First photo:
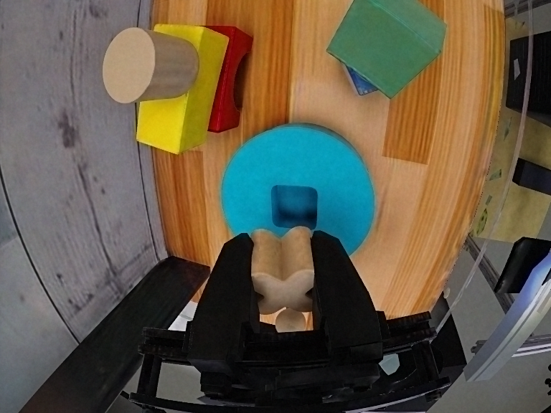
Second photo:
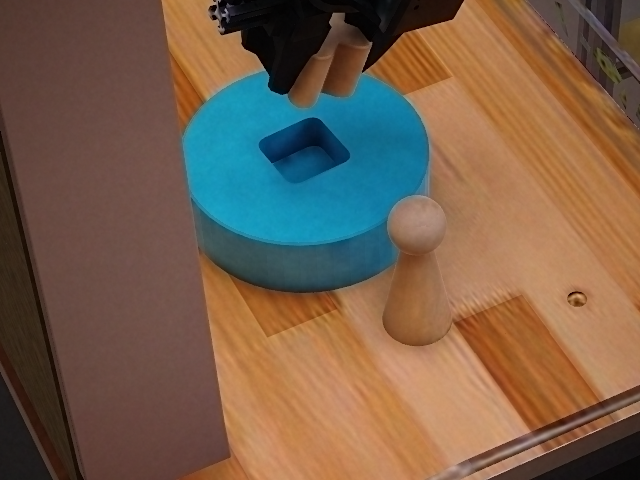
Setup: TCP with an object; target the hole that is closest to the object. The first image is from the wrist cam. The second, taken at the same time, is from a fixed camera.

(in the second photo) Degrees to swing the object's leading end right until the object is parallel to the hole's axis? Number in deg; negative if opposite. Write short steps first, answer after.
Leading end at (307, 77)
10 mm back along its center line: (315, 57)
If it were straight, that would be at (306, 56)
The difference has a component of 8.4 px right
At about 2.9 px/mm, that's 8.4 / 2.9 = 2.9 mm
Its back end leans asin(2.9 / 10) = 17° that way, so its leading end points left
Answer: 17
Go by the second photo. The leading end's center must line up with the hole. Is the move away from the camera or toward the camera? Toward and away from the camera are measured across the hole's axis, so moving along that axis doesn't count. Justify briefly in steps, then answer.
The second photo: leading end at (307, 77), hole at (304, 150)
The first photo: leading end at (282, 250), hole at (294, 208)
Let g be the gap along the axis, d the offset away from the second photo's camera, and s the offset to the right in the second photo
s ≈ 3.0 mm
In the second photo it looks 25.2 mm out along the axis: 0.69 g + 0.72 d = 25.2
In the first photo it looks 19.3 mm out along the axis: 0.44 g - 0.89 d + 0.11 s = 19.3
Solving: g = 38.8 mm, d = -2.1 mm
Answer: Away
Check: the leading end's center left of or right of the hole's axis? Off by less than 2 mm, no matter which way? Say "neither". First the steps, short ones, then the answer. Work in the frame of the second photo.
Leading end at (307, 77), hole at (304, 150)
Gap along the axis ≈ 38.5 mm
Pushed straight in, it lands at (312, 153)
Its miss has a component of 8.3 px right
Scale that way ≈ 2.75 px/mm
Offset = 8.3 / 2.75 = 3.0 mm
Answer: Right
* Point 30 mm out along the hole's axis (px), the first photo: (282, 234)
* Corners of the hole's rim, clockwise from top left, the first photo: (270, 184), (317, 187), (316, 230), (272, 227)
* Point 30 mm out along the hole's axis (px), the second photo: (300, 91)
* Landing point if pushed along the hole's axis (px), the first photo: (296, 213)
